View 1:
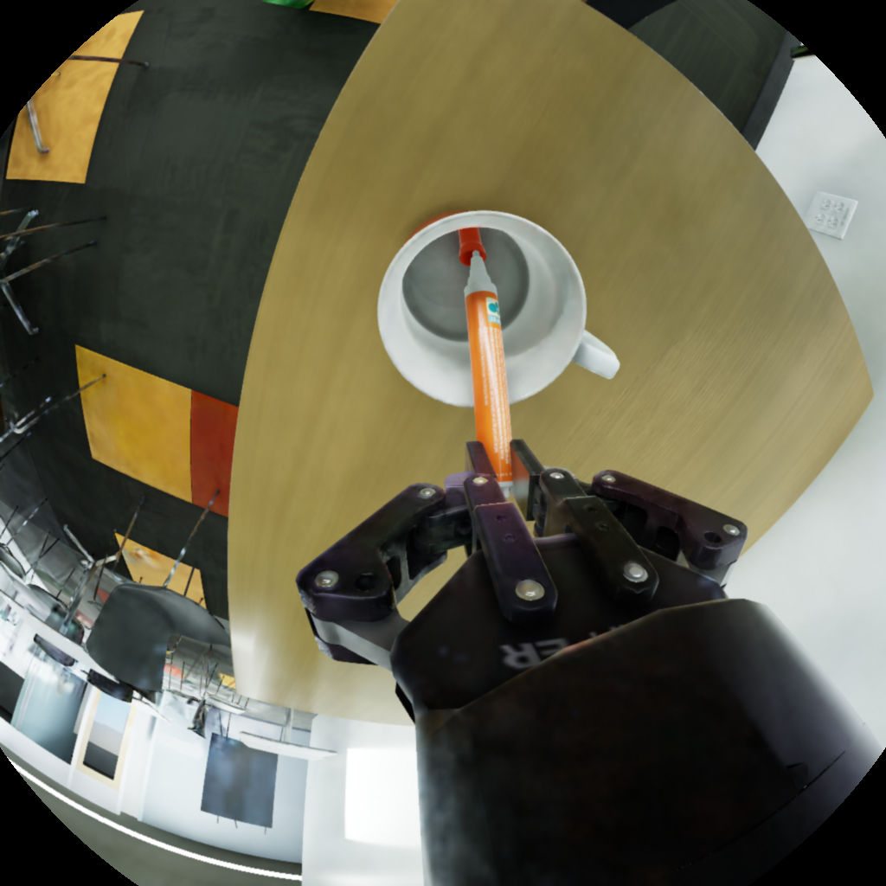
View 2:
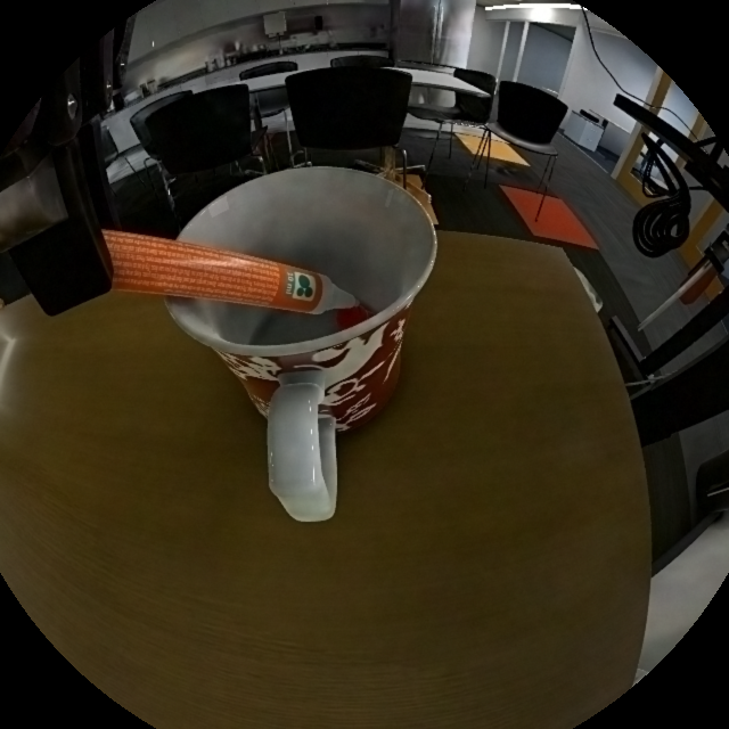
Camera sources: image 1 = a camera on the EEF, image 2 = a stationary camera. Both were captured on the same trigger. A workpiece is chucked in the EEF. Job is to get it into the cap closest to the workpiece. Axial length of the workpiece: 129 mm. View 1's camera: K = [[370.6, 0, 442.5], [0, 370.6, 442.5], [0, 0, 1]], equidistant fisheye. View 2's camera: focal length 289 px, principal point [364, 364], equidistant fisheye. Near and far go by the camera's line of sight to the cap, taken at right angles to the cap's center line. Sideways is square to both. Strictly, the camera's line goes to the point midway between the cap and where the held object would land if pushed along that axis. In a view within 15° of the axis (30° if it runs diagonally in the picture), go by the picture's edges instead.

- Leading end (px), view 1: [475, 251]
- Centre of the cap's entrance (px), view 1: [472, 257]
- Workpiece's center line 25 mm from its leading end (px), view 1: [480, 289]
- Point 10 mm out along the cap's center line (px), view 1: [474, 270]
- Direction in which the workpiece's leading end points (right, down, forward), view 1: [-0.06, -0.99, 0.12]
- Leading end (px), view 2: [357, 303]
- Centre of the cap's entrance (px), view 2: [348, 316]
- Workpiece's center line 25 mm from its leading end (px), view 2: [318, 294]
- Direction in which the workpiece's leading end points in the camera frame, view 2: [0.62, -0.01, 0.78]
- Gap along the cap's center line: 3.2 mm
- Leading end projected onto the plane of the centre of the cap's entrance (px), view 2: [361, 304]
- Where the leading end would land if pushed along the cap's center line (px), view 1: [475, 247]
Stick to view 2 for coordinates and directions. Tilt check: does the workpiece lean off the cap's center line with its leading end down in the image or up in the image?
Up
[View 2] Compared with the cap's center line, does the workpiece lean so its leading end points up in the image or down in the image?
Up
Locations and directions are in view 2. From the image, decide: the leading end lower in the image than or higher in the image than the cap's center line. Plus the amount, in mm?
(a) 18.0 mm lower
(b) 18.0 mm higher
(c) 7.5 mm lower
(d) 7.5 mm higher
d
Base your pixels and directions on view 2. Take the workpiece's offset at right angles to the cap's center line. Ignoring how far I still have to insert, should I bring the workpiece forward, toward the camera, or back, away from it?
I should bring it back.
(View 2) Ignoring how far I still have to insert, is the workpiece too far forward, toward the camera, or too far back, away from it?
It's too far forward.
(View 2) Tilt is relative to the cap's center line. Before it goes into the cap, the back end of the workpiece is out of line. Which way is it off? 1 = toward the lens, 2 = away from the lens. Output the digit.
2
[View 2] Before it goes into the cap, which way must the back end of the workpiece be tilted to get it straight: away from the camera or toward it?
The back end must be tilted 4° toward the camera.
